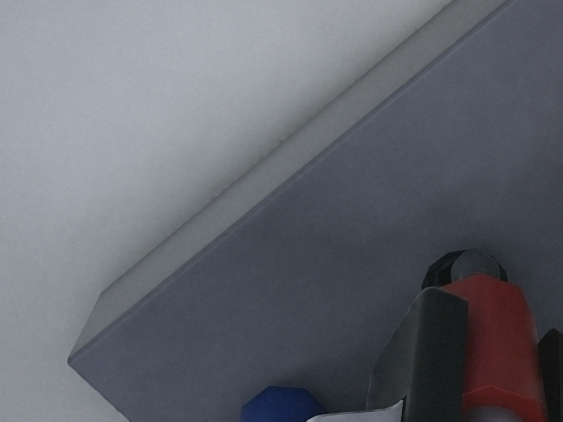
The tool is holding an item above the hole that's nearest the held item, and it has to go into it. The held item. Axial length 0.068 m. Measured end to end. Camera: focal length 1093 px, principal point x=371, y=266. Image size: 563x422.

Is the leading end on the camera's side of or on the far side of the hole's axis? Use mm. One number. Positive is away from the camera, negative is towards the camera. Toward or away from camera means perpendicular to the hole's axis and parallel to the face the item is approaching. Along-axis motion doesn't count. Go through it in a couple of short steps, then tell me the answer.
Leading end at x=474, y=260, hole at x=465, y=289
Gap along the axis ≈ 3.1 mm
Pushed straight in, it lands at x=472, y=253
Its miss has a component of 34.0 px towards the camera
Scale that way ≈ 5.26 px/mm
Offset = 34.0 / 5.26 = 6.5 mm
Answer: -6.5

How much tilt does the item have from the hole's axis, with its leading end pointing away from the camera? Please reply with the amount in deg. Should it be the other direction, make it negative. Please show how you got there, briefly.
If it were straight, the item would be seen about 24° from end-on
It's seen about 31° from end-on
Its back end leans 31 - 24 = 7° away from the camera, so its leading end points towards the camera
Answer: -7

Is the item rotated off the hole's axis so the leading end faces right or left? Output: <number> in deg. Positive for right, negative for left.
5

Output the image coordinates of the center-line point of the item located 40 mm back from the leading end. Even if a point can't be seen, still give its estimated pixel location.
x=485, y=408

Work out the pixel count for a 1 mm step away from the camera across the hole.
5.2

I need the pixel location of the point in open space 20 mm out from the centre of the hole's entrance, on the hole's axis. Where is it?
x=476, y=343

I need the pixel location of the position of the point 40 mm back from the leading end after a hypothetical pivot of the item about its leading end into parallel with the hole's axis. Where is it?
x=503, y=376
